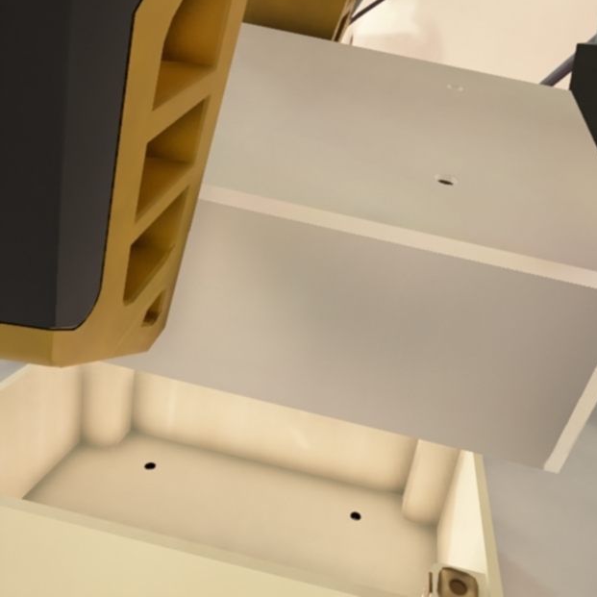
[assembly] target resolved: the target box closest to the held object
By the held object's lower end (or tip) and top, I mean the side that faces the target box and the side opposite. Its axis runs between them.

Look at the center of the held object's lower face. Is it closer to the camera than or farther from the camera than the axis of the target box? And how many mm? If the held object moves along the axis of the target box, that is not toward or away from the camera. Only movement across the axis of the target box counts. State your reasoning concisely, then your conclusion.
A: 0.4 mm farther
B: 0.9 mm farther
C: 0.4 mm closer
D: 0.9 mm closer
Lower end at (268, 256), target box at (243, 427)
Gap along the axis ≈ 41.4 mm
Pushed straight on, it lands at (243, 430)
Its miss has a component of 2.5 px closer to the camera
Scale that way ≈ 2.85 px/mm
Offset = 2.5 / 2.85 = 0.9 mm
=> D
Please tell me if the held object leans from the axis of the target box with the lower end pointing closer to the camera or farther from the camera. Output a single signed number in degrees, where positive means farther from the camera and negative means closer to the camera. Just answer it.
19
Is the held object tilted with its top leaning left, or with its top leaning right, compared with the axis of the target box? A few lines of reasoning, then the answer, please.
Lower end at (268, 256)
30 mm back along its center line: (277, 119)
If it were straight, that would be at (290, 108)
The difference has a component of 10.9 px left
At about 5.61 px/mm, that's 10.9 / 5.61 = 1.9 mm
Its top leans asin(1.9 / 30) = 4° that way, so its lower end points right
=> Left
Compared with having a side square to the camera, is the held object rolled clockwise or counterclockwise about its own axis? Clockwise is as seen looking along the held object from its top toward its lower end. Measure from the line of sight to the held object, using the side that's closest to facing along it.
Clockwise
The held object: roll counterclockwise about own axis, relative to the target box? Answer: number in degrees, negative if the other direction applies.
0
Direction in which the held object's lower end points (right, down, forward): [-0.15, 0.82, 0.56]
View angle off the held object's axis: 52 degrees
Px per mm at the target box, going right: 4.5
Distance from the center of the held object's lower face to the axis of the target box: 0.9 mm
